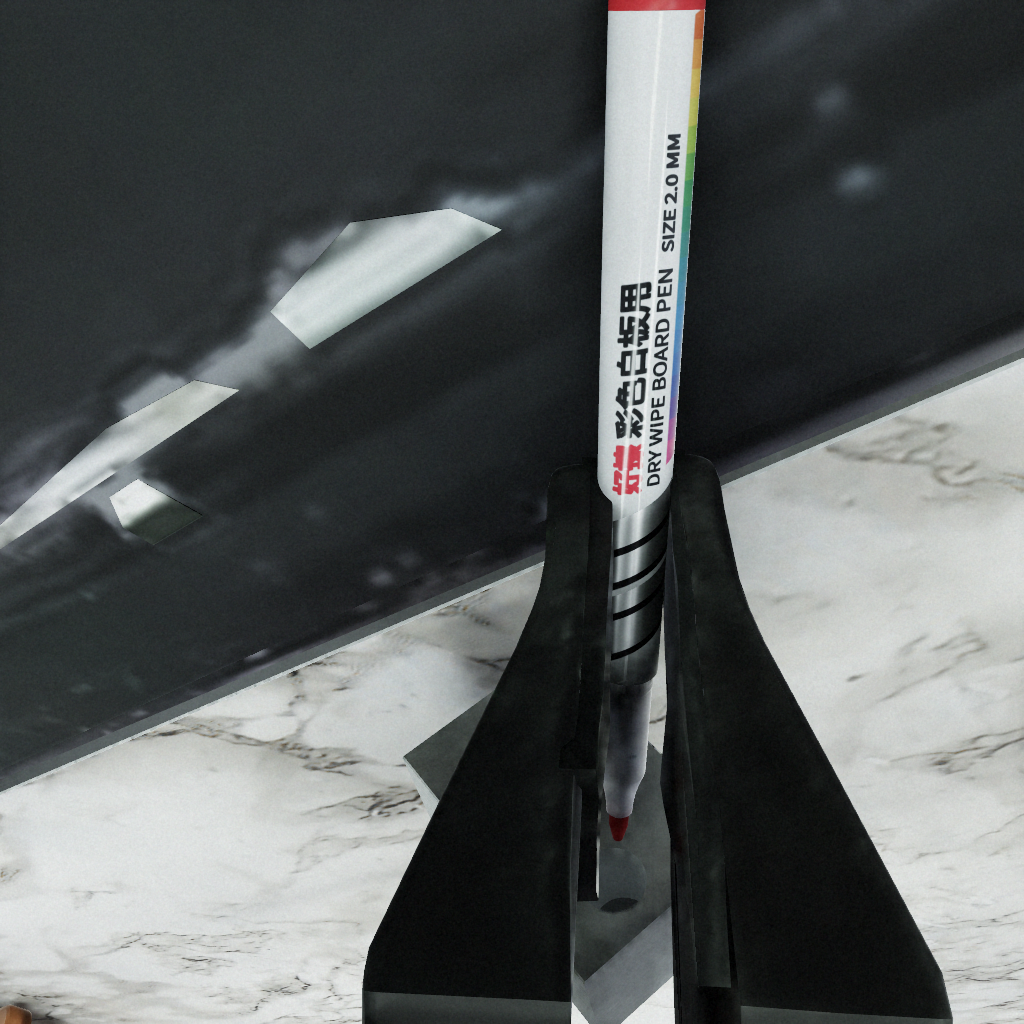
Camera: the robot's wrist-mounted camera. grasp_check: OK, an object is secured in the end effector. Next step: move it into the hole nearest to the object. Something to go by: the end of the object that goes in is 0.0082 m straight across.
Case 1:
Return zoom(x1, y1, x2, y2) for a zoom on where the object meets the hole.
zoom(480, 650, 770, 940)
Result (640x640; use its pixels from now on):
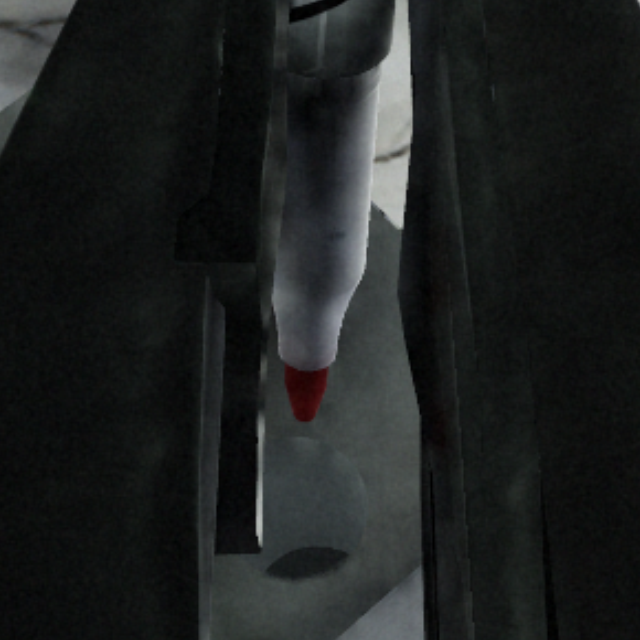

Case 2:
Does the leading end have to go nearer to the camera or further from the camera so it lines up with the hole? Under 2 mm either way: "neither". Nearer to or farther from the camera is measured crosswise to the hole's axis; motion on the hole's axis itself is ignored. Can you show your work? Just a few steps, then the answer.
Leading end at (304, 418), hole at (294, 506)
Gap along the axis ≈ 15.4 mm
Pushed straight in, it lands at (321, 504)
Its miss has a component of 3.5 px nearer to the camera
Scale that way ≈ 11.56 px/mm
Offset = 3.5 / 11.56 = 0.3 mm
=> neither

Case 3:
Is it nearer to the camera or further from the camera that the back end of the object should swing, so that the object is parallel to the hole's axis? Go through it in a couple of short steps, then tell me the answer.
If it were straight, the object would be seen about 27° from end-on
It's seen about 45° from end-on
Its back end leans 45 - 27 = 18° further from the camera, so its leading end points nearer to the camera
=> Nearer

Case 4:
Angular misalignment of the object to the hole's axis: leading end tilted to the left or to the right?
Left
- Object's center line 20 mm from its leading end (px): (313, 219)
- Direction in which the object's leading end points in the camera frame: [0.01, 0.89, 0.45]
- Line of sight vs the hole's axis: 25°
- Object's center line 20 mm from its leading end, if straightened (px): (278, 288)
